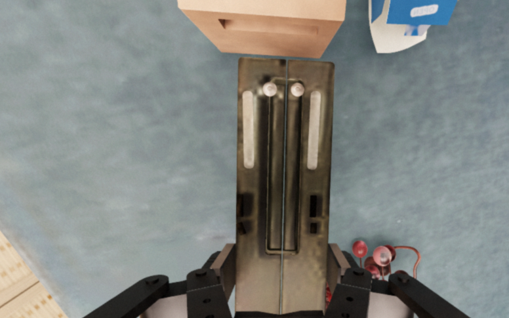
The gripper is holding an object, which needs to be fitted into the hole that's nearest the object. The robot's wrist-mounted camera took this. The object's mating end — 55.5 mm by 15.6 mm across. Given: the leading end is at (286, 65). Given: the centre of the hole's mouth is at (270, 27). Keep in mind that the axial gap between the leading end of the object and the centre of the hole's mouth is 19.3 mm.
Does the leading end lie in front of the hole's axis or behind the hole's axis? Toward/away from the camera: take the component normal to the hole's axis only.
In front

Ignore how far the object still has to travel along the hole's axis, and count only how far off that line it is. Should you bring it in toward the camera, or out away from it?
Out away from it

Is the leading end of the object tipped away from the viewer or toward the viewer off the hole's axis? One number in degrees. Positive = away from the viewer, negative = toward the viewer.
16

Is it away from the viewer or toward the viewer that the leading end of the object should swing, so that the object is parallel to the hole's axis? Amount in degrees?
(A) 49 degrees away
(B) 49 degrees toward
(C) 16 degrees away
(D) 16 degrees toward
D

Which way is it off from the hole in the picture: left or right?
Right

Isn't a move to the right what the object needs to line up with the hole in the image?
No
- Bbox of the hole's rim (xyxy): [217, 18, 320, 35]
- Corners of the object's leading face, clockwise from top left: (237, 55), (335, 61), (330, 74), (242, 69)
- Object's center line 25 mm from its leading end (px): (285, 108)
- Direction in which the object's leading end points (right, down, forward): [0.03, -1.00, -0.06]
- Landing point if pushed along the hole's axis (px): (288, 27)
